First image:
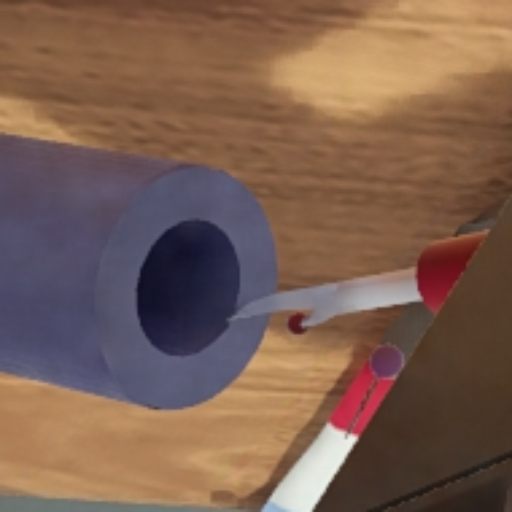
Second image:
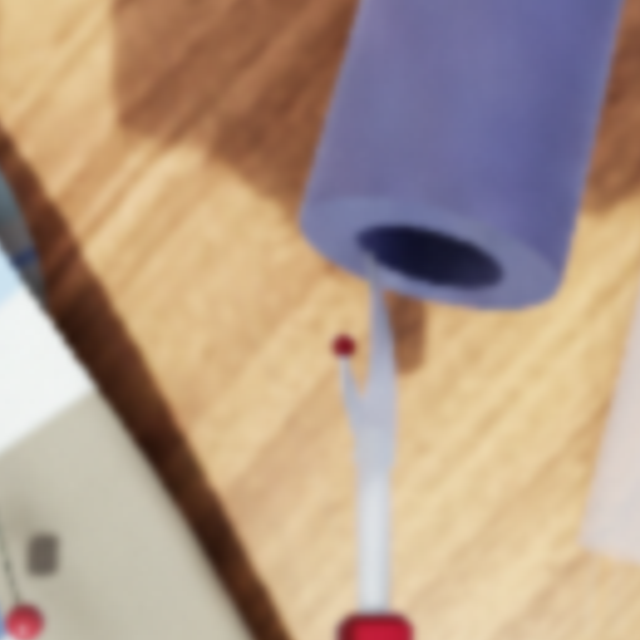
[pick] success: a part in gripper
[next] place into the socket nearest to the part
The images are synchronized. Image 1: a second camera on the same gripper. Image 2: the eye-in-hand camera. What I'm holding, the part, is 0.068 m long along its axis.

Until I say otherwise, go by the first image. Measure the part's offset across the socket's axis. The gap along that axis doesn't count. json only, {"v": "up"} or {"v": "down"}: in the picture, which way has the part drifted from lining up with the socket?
{"v": "down"}
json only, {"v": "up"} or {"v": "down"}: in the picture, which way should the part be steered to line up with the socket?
{"v": "up"}
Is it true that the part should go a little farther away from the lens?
No
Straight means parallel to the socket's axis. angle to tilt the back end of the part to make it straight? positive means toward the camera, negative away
-12.7°
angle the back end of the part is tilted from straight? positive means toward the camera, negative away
+12.7°
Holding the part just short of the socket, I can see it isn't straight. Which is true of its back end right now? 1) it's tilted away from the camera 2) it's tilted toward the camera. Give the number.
2
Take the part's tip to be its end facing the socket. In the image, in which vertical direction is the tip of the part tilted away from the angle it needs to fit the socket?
Down
